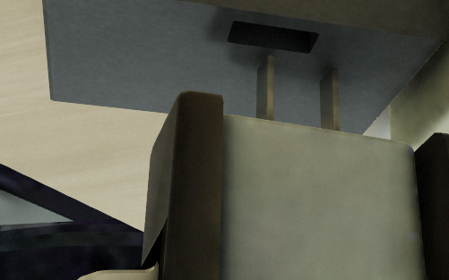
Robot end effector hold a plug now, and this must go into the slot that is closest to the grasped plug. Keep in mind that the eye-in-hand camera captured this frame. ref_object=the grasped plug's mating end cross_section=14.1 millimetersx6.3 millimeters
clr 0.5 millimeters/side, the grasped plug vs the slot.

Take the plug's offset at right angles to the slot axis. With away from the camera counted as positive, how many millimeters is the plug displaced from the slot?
9.1 mm

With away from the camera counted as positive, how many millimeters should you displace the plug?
-9.1 mm

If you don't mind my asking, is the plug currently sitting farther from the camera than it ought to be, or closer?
farther

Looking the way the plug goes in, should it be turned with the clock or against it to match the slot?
Against it

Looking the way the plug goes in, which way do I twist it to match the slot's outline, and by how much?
Counterclockwise, 8°

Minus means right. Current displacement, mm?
-4.5 mm

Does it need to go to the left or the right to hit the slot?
left

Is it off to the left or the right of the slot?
right
